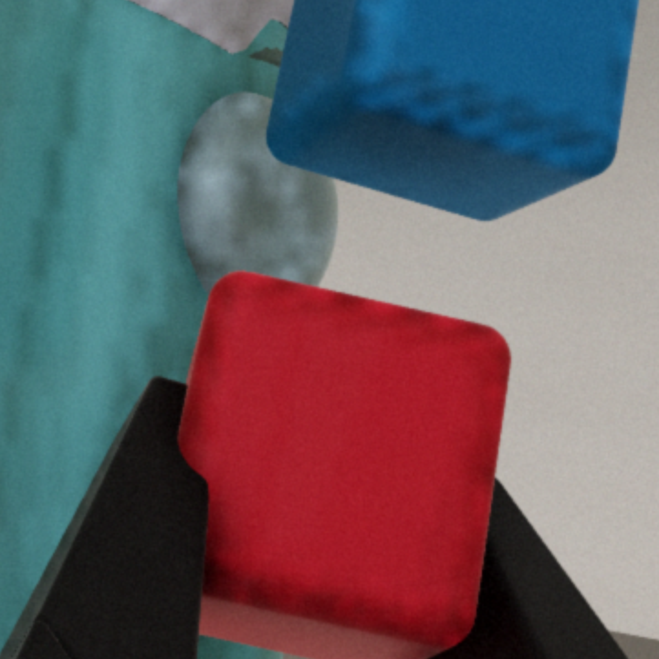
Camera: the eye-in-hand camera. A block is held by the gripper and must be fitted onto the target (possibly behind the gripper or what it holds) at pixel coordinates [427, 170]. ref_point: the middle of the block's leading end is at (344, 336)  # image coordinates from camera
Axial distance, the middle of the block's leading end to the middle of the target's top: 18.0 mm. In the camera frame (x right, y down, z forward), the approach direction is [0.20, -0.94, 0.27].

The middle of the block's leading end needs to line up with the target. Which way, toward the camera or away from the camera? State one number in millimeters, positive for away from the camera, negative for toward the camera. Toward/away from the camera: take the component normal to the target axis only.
+4.9

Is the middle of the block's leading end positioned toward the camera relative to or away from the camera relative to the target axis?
Toward

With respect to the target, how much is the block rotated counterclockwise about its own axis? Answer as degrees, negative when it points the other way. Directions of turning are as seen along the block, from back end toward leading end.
+13.1

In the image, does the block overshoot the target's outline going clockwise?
No.

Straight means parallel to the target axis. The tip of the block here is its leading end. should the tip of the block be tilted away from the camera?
no

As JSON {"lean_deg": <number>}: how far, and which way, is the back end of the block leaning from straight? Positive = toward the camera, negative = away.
{"lean_deg": 7.1}

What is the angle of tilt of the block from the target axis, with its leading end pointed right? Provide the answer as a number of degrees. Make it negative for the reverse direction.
-0.5

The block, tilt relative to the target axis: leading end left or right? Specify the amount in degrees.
0.5° left

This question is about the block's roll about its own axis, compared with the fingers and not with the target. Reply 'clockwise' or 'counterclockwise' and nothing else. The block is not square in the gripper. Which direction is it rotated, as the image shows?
counterclockwise

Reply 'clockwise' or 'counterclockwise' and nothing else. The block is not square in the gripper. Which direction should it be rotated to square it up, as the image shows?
clockwise
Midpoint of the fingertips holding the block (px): (331, 452)
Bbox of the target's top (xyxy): [260, 97, 615, 230]
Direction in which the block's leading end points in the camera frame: [0.20, -0.90, 0.38]
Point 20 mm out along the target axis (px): (390, 379)
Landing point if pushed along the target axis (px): (380, 145)
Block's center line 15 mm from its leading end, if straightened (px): (312, 506)
